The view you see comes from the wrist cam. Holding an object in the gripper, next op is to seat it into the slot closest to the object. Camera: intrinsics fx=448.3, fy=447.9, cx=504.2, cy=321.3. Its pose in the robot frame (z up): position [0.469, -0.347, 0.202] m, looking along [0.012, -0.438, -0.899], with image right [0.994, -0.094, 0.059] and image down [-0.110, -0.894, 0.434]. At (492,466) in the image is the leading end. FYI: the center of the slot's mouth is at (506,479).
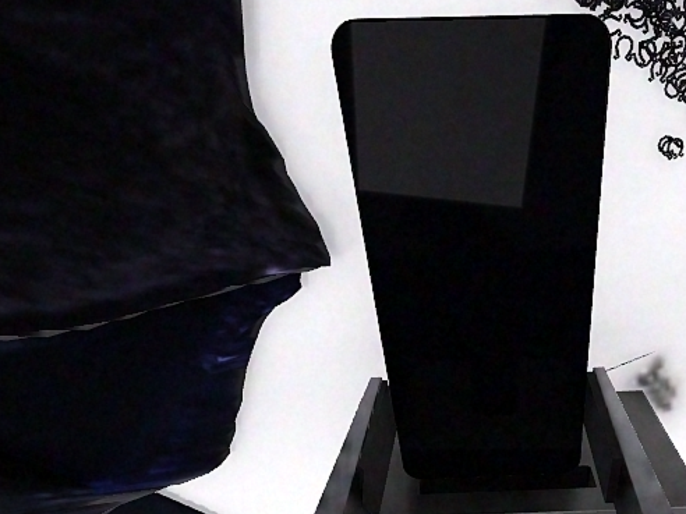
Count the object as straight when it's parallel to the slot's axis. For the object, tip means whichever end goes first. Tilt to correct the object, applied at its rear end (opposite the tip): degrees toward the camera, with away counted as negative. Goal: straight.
-1.9°
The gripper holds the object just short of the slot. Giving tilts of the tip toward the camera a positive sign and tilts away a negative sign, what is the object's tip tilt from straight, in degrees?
-1.9°
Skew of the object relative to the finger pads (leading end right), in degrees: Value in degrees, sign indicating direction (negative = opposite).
0.0
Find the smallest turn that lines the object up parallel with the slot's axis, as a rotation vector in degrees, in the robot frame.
[-2, 0, -2]
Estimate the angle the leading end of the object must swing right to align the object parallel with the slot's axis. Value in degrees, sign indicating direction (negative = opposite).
-1.7
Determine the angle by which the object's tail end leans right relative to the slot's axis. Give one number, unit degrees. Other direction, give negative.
-1.7
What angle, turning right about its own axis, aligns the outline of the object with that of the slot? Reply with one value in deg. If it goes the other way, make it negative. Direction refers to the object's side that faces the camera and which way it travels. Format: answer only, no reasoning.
1.2
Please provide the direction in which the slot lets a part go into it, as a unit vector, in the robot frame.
[-0.10, -0.99, 0.00]
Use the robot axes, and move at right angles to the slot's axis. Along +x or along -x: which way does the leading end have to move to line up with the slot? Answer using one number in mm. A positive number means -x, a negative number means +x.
-5.3
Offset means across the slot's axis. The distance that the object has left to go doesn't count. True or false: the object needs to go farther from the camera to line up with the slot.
False
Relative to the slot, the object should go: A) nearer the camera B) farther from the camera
A
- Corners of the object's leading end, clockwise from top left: (416,460), (568,453), (573,473), (412,480)
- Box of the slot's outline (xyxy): [414, 465, 597, 494]
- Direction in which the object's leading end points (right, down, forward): [0.02, 0.89, 0.46]
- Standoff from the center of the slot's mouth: 1.7 mm
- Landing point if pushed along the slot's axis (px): (492,469)
